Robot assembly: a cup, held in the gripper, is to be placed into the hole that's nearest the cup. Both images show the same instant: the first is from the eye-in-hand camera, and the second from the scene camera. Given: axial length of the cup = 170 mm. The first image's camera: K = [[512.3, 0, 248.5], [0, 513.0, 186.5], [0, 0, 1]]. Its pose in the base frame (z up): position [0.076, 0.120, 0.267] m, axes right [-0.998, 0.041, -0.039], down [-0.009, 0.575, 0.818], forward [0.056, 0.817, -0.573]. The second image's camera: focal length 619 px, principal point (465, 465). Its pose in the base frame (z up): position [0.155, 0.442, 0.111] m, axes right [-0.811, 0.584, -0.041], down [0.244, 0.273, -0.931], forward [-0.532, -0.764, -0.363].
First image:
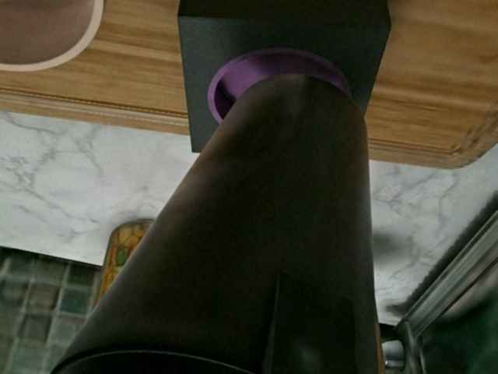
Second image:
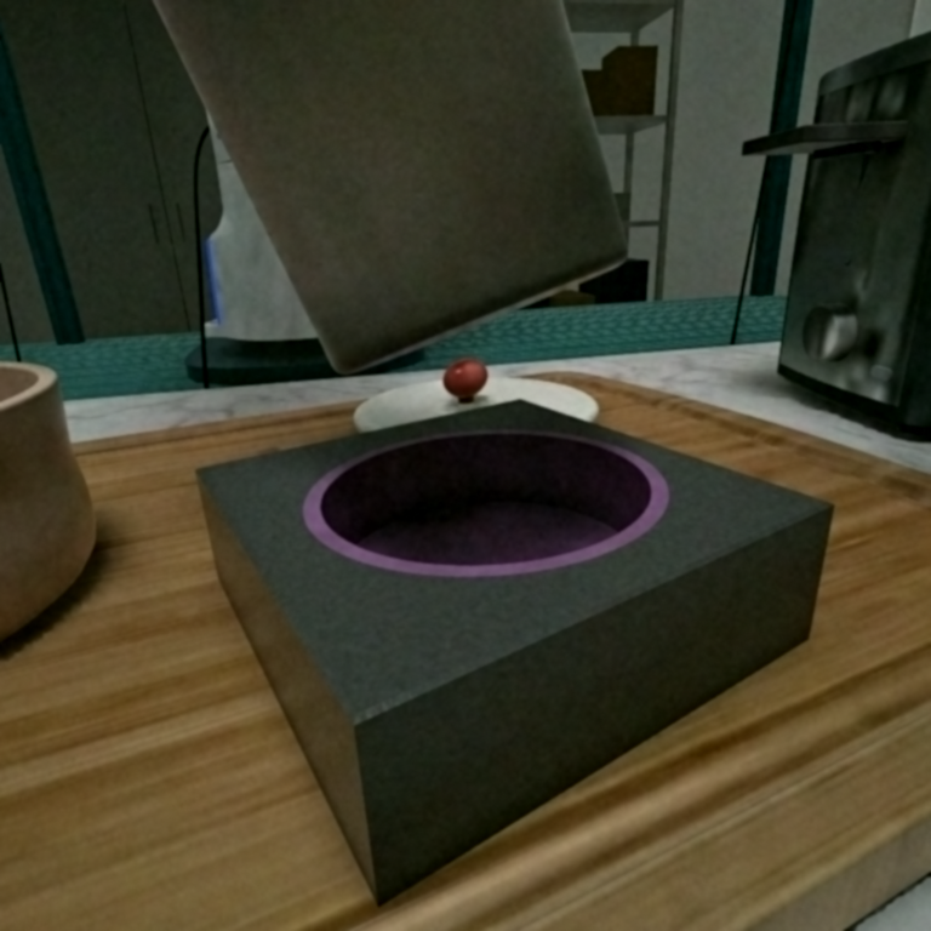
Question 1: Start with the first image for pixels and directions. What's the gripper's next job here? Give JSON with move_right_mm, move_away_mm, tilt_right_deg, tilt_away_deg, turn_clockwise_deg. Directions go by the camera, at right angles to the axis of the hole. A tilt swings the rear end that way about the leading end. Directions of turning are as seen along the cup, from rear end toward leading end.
{"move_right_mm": -9.7, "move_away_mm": 11.6, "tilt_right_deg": 9, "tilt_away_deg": 19, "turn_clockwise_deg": 0}
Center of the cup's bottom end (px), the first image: (296, 134)
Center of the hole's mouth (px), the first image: (278, 102)
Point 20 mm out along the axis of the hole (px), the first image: (278, 127)
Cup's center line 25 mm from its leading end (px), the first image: (289, 159)
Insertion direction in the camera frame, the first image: [0.04, -0.82, 0.57]
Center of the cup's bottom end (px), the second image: (482, 320)
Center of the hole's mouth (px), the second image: (485, 484)
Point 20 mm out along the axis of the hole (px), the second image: (483, 400)
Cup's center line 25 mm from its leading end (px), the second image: (442, 215)
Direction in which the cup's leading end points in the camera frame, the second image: [0.37, 0.91, 0.18]
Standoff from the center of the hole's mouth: 35 mm
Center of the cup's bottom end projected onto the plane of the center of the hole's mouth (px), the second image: (486, 460)
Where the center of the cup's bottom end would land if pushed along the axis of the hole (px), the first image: (295, 87)
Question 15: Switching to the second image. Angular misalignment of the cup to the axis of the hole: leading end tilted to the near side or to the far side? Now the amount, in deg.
9.5 degrees to the near side
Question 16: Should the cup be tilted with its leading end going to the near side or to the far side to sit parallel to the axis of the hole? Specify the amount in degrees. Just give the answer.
9.5 degrees to the far side
